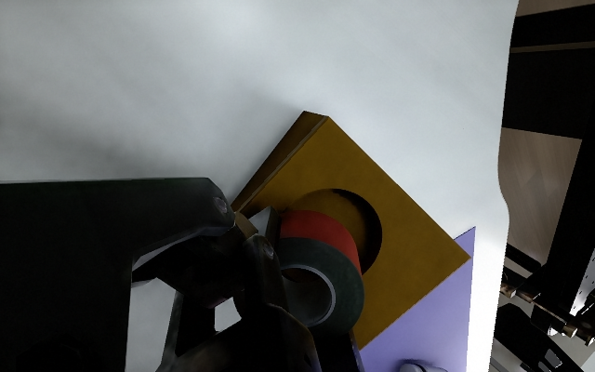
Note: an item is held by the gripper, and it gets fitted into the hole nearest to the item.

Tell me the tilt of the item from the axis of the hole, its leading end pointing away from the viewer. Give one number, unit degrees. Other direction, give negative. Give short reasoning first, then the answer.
If it were straight, the item would be seen about 30° from end-on
It's seen about 34° from end-on
Its tail end leans 34 - 30 = 4° away from the viewer, so its leading end points toward the viewer
=> -4

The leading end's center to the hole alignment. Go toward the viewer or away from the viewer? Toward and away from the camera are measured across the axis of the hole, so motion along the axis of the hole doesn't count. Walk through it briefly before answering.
Leading end at (302, 259), hole at (327, 240)
Gap along the axis ≈ 5.6 mm
Pushed straight in, it lands at (301, 253)
Its miss has a component of 9.0 px away from the viewer
Scale that way ≈ 1.86 px/mm
Offset = 9.0 / 1.86 = 4.8 mm
=> Toward

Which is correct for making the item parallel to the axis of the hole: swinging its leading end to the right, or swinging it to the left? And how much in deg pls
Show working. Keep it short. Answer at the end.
Leading end at (302, 259)
20 mm back along its center line: (298, 287)
If it were straight, that would be at (303, 285)
The difference has a component of 5.2 px to the left
At about 2.49 px/mm, that's 5.2 / 2.49 = 2.1 mm
Its tail end leans asin(2.1 / 20) = 6° that way, so its leading end points to the right
=> Left, 6 deg

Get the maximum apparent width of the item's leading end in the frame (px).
110 px

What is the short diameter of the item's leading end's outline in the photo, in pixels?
94 px

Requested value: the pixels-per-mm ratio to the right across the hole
2.1

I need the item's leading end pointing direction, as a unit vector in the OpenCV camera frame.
[0.09, -0.32, 0.94]
